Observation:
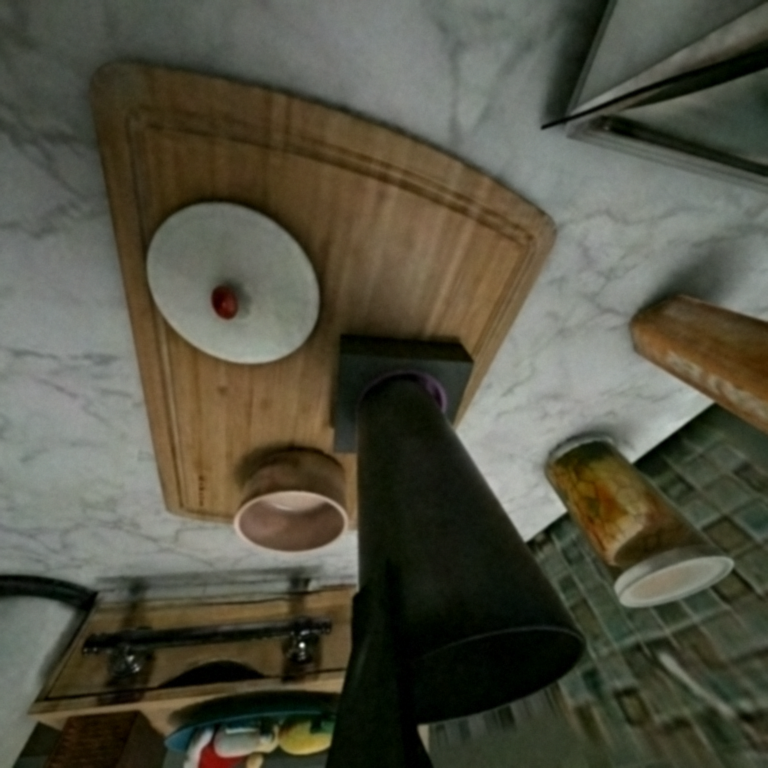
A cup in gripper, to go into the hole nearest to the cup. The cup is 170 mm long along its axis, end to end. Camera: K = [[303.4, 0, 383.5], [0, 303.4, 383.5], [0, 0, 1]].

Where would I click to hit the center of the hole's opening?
[401, 410]
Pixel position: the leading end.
[396, 415]
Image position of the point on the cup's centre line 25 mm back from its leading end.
[402, 434]
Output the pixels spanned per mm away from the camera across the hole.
0.9
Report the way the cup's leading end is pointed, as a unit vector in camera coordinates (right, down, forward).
[-0.14, -0.51, 0.85]
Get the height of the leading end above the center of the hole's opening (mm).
4.2
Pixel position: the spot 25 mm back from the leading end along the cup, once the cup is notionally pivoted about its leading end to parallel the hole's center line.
[400, 436]
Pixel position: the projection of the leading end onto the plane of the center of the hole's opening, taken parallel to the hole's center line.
[395, 412]
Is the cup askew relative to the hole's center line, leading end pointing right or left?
Left
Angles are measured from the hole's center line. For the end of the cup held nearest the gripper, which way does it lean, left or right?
right
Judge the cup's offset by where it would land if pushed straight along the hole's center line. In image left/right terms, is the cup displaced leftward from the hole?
Yes
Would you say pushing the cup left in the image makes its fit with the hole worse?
Yes
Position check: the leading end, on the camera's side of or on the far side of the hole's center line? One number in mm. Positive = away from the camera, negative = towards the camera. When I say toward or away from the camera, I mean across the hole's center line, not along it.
+0.8
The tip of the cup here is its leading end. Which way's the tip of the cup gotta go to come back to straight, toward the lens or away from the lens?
Toward
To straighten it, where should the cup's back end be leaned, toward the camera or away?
It should be leaned away from the camera.
